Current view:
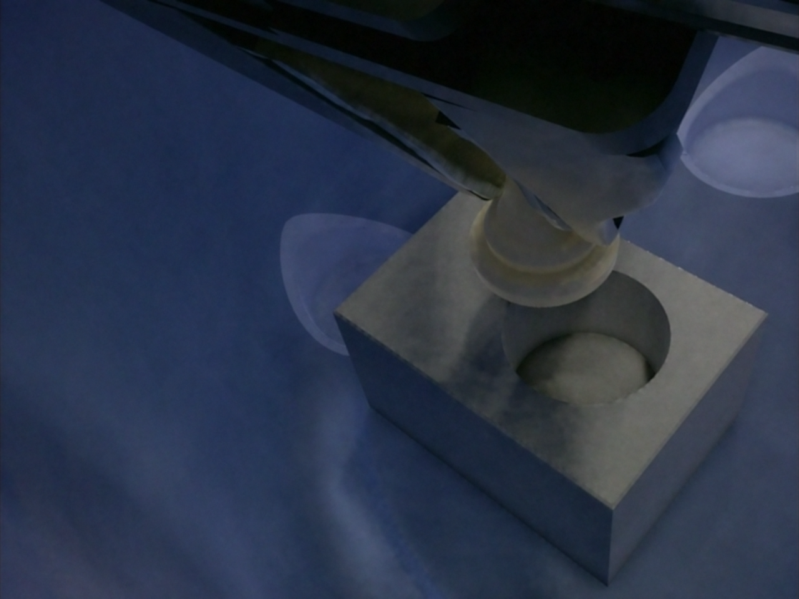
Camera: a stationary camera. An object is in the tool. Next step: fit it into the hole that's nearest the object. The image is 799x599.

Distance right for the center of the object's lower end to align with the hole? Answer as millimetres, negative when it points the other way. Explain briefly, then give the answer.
Bottom at [543, 248], hole at [584, 331]
Gap along the axis ≈ 15.9 mm
Pushed straight in, it lands at [546, 300]
Its miss has a component of 37.3 px left
Scale that way ≈ 5.4 px/mm
Offset = 37.3 / 5.4 = 6.9 mm
Answer: 6.9
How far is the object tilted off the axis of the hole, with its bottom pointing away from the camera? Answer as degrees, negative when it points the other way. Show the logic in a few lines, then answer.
Bottom at [543, 248]
10 mm back along its center line: [541, 211]
If it were straight, that would be at [541, 211]
The difference has a component of 0.7 px closer to the camera
At about 4.48 px/mm, that's 0.7 / 4.48 = 0.2 mm
Its rear end leans asin(0.2 / 10) = 1° that way, so its bottom points farther from the camera
Answer: 1
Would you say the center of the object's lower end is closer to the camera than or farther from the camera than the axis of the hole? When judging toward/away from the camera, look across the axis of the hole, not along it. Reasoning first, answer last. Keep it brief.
Bottom at [543, 248], hole at [584, 331]
Gap along the axis ≈ 15.9 mm
Pushed straight in, it lands at [546, 300]
Its miss has a component of 31.5 px farther from the camera
Scale that way ≈ 4.36 px/mm
Offset = 31.5 / 4.36 = 7.2 mm
Answer: Farther
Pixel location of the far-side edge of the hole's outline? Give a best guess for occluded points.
[581, 266]
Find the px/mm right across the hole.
5.5
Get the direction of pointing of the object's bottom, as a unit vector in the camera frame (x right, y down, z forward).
[0.17, 0.57, 0.80]
